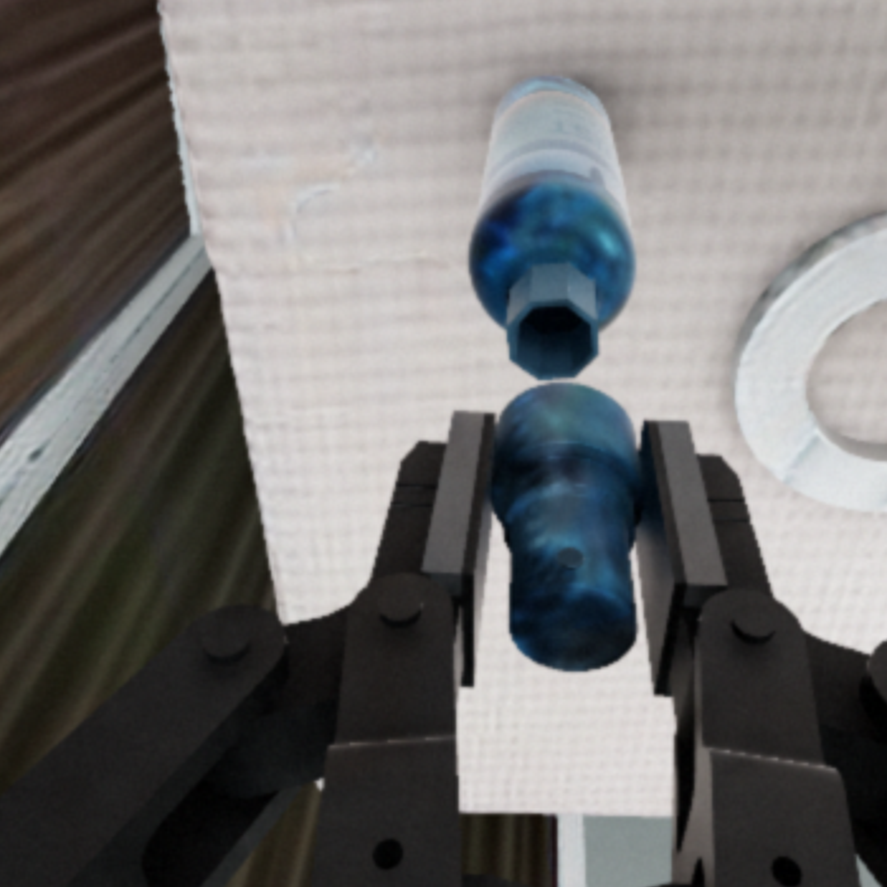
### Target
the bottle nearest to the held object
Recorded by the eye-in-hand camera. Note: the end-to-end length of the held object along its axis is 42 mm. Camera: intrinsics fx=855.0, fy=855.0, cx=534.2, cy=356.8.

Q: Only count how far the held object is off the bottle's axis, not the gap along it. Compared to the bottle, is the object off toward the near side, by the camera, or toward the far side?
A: Toward the far side, 5.2 mm.
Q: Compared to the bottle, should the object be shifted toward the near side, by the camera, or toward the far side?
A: Toward the near side, 5.2 mm.
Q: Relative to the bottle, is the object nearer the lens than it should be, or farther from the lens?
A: Farther
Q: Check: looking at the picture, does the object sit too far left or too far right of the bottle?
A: Too far right
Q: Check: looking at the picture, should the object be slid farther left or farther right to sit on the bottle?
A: Farther left
